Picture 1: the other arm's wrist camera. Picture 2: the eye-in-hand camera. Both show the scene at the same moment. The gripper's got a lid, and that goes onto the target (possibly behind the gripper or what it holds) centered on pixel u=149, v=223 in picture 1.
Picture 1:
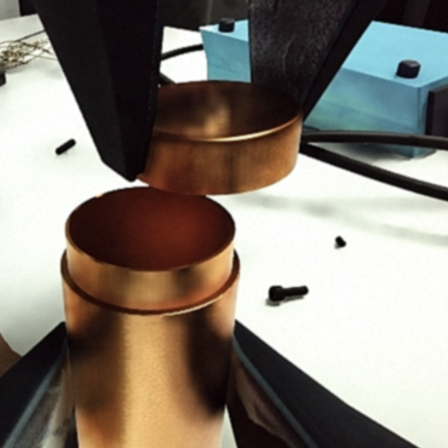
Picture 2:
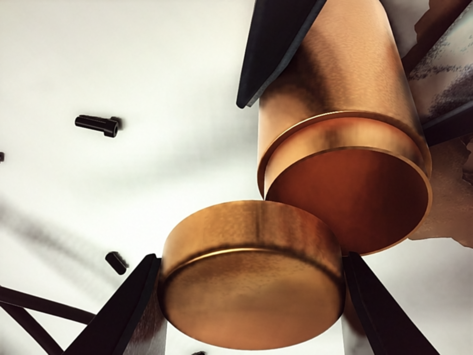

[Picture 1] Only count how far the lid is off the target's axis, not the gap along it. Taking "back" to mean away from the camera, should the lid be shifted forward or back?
forward

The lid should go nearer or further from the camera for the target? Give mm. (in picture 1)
Nearer, 16.1 mm.

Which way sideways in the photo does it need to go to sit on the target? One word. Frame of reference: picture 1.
left

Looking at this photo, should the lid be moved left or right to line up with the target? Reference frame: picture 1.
It should be moved left.

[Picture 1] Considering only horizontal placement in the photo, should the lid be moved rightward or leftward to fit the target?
It should be moved leftward.
